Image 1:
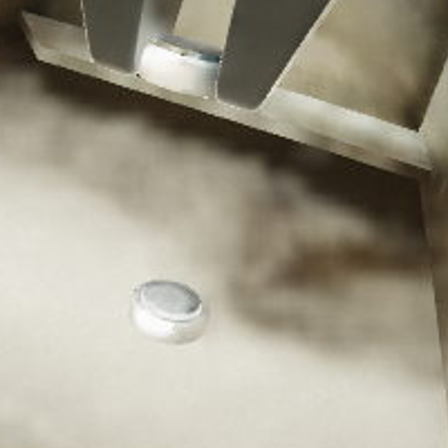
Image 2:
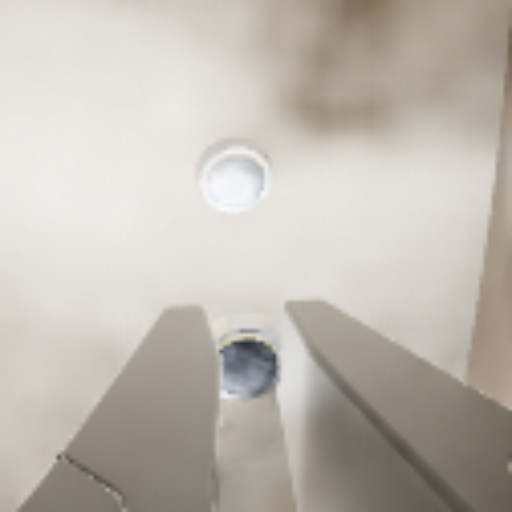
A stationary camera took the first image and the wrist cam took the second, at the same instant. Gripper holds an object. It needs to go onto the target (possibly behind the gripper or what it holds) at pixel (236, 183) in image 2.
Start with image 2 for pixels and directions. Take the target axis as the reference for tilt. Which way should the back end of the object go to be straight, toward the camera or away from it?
Away from the camera, by 5°.
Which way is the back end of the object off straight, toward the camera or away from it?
Toward the camera, by 5°.
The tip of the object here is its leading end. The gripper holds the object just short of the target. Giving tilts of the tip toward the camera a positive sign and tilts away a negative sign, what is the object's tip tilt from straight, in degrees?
-5°
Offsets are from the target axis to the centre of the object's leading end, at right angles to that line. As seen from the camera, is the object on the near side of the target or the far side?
far
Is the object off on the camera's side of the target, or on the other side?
the other side
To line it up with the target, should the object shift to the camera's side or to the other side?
the camera's side
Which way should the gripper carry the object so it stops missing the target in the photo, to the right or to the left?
It should carry it to the right.
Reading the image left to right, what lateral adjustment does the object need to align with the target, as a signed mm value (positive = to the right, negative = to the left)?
+4.1 mm
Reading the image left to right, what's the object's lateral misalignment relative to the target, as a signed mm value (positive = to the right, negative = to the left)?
-4.1 mm
